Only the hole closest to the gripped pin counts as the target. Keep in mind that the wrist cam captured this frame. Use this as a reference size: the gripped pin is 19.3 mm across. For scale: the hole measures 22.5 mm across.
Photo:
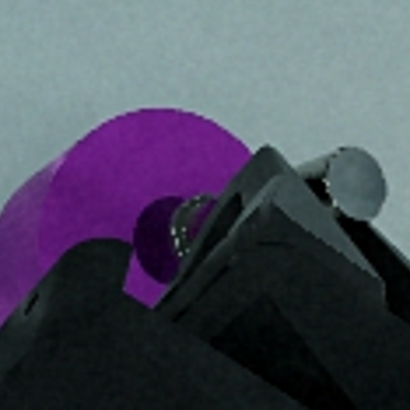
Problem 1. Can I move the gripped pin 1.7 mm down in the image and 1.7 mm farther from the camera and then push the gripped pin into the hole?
Not yet. That move goes the wrong way. Move the gripped pin 1.7 mm up in the image and 1.7 mm farther from the camera. Then guide it straight in.

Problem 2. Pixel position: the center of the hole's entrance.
(173, 240)

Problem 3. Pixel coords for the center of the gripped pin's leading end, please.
(204, 236)

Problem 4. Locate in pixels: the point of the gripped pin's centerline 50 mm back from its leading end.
(315, 197)

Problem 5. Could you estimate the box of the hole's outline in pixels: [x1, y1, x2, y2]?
[133, 196, 211, 285]

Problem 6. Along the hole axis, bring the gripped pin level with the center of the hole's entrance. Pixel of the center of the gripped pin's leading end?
(169, 248)

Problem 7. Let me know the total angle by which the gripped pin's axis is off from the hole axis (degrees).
0.8 degrees
